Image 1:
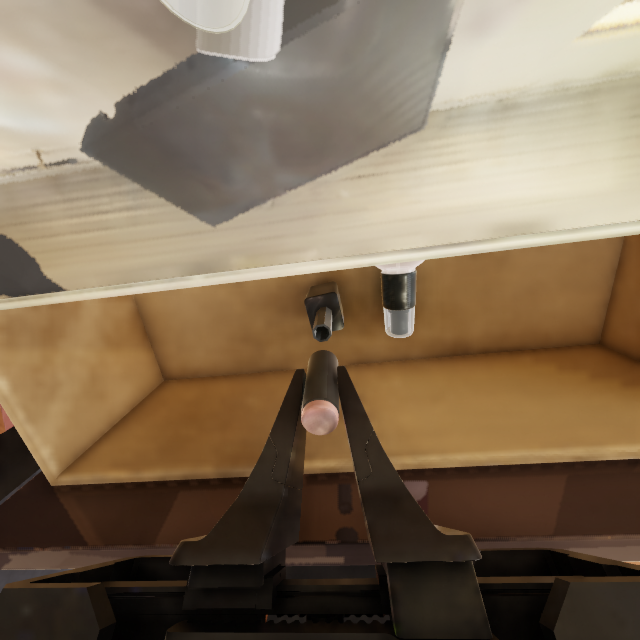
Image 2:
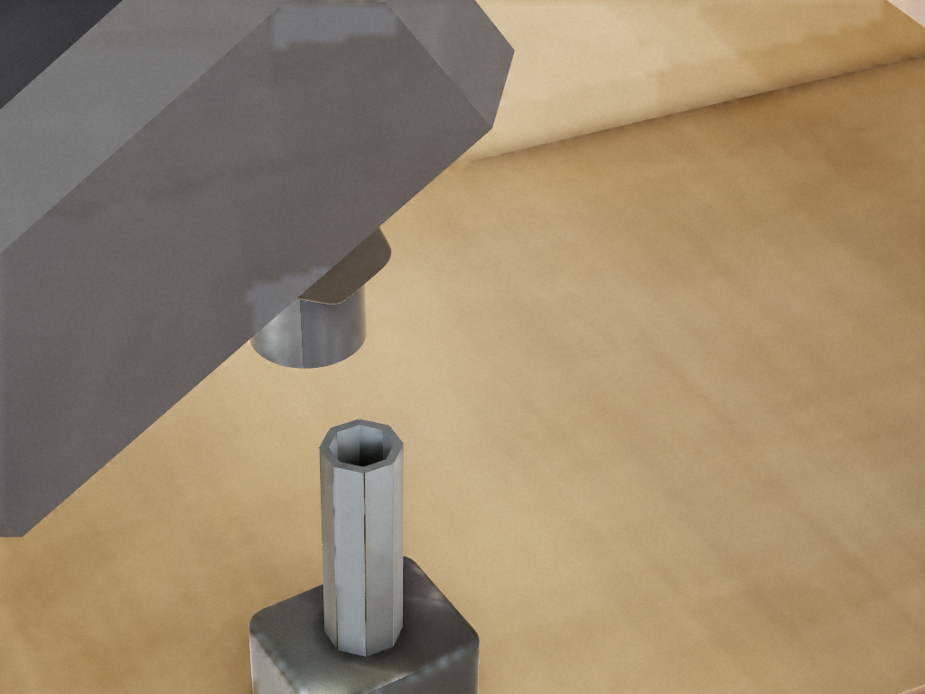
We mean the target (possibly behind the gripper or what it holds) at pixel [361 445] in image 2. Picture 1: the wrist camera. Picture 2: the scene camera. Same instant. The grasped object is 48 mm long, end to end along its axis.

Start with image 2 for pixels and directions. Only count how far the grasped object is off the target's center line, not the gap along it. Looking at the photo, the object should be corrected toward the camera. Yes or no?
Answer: No

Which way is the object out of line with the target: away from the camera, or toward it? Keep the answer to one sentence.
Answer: It is out of line toward the camera.

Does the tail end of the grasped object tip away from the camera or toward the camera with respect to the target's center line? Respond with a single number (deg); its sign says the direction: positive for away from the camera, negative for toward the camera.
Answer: -1

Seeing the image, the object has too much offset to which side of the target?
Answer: The left

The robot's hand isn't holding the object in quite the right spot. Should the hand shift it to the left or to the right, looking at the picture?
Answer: It should shift it to the right.
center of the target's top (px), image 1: (321, 333)
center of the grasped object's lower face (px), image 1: (323, 363)
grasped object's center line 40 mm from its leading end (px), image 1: (320, 410)
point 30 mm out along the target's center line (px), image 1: (319, 354)
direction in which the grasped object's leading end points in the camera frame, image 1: [0.04, -0.35, 0.94]
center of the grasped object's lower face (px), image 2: (307, 331)
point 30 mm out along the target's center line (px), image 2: (359, 286)
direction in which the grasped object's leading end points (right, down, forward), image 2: [-0.01, 0.79, 0.62]
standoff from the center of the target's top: 25.1 mm
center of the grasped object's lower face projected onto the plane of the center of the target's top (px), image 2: (312, 464)
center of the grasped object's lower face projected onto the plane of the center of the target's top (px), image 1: (324, 344)

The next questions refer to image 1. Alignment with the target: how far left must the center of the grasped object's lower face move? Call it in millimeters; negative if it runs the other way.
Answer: +2.8

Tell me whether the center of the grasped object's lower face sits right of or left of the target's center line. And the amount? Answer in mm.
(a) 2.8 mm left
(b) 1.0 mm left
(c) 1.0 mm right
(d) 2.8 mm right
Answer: d
